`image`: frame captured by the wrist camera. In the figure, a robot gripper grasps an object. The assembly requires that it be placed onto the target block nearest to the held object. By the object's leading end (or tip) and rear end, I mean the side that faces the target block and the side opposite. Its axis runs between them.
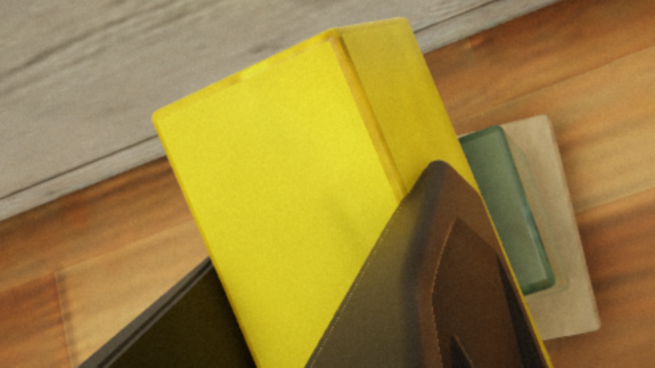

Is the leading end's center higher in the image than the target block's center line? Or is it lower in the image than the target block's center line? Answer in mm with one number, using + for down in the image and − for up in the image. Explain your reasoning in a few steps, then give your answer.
Leading end at x=400, y=228, target block at x=444, y=228
Gap along the axis ≈ 14.1 mm
Pushed straight on, it lands at x=422, y=235
Its miss has a component of 5.6 px down in the image
Scale that way ≈ 5.89 px/mm
Offset = 5.6 / 5.89 = 1.0 mm
So: 1.0
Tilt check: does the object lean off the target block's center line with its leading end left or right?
right
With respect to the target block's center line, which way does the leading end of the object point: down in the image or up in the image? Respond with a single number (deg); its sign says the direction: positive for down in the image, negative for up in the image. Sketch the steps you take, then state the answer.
Leading end at x=400, y=228
20 mm back along its center line: x=355, y=270
If it were straight, that would be at x=359, y=217
The difference has a component of 52.5 px down in the image
At about 7.54 px/mm, that's 52.5 / 7.54 = 7.0 mm
Its rear end leans asin(7.0 / 20) = 20° that way, so its leading end points up in the image
So: -20
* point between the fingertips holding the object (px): x=344, y=216
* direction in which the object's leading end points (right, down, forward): [0.37, -0.17, 0.91]
